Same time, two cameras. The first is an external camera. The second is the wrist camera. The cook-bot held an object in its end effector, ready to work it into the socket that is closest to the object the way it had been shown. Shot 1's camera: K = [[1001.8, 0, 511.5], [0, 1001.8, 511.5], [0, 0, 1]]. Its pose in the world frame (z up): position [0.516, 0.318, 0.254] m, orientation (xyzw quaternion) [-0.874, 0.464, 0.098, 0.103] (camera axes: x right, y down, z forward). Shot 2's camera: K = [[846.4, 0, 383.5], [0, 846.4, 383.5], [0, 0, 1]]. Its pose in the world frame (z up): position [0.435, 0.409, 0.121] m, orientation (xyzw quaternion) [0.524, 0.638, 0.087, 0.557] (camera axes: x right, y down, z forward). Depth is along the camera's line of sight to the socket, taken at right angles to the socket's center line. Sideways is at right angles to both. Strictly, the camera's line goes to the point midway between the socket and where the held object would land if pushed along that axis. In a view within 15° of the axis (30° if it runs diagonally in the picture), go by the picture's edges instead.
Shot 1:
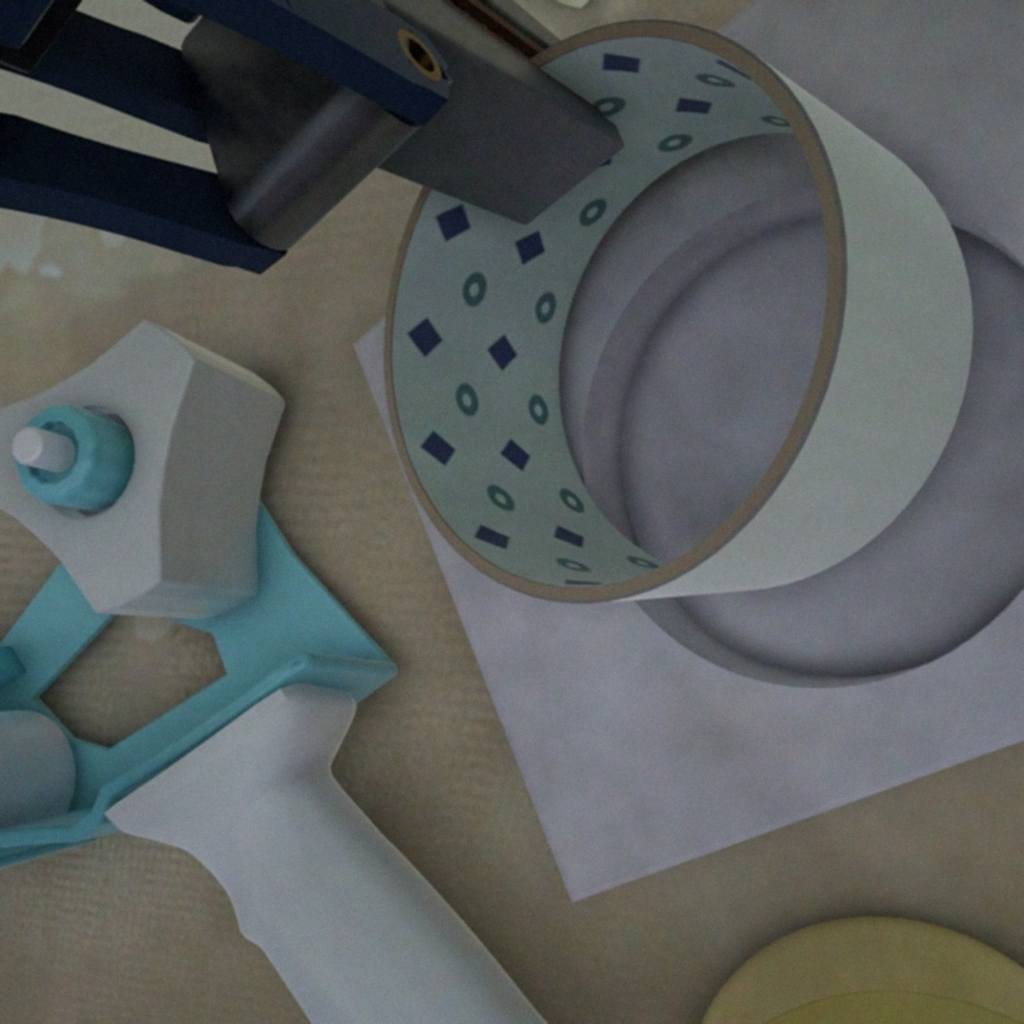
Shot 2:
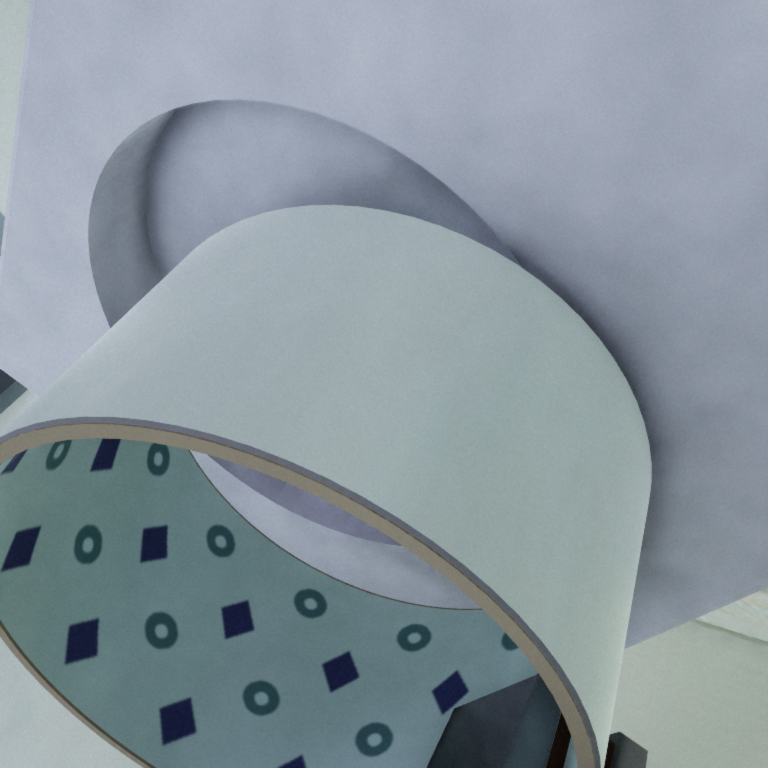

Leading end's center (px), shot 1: (729, 358)
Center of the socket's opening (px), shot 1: (796, 437)
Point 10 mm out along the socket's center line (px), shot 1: (775, 433)
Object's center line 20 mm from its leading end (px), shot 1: (665, 342)
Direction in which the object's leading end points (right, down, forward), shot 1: [0.67, 0.02, 0.74]
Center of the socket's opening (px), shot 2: (309, 361)
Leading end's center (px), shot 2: (380, 443)
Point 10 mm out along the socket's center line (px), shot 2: (277, 400)
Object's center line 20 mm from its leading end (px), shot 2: (329, 537)
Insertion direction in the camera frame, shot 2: [0.43, -0.62, 0.65]
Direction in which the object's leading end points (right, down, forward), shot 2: [0.34, -0.60, 0.73]
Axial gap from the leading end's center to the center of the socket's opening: 6.4 mm
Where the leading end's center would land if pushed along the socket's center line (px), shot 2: (397, 417)
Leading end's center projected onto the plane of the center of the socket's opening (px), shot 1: (743, 363)
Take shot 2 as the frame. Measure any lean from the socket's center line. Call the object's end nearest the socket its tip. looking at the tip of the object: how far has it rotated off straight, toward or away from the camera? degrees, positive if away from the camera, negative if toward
+6°
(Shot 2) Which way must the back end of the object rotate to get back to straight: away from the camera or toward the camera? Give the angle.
Away from the camera, 6°
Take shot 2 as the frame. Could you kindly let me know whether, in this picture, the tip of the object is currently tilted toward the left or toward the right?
The tip is tilted toward the left.
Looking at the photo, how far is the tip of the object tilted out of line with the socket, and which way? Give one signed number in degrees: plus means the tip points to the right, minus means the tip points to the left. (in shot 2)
-3°
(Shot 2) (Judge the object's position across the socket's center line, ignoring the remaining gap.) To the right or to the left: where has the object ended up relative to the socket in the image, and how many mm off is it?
To the right, 16.7 mm
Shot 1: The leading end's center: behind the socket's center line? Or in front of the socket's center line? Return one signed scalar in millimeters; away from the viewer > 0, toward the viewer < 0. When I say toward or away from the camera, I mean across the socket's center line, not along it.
13.6
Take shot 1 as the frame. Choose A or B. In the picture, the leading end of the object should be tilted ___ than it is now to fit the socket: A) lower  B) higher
A
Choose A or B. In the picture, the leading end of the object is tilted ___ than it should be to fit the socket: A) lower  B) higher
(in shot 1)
B
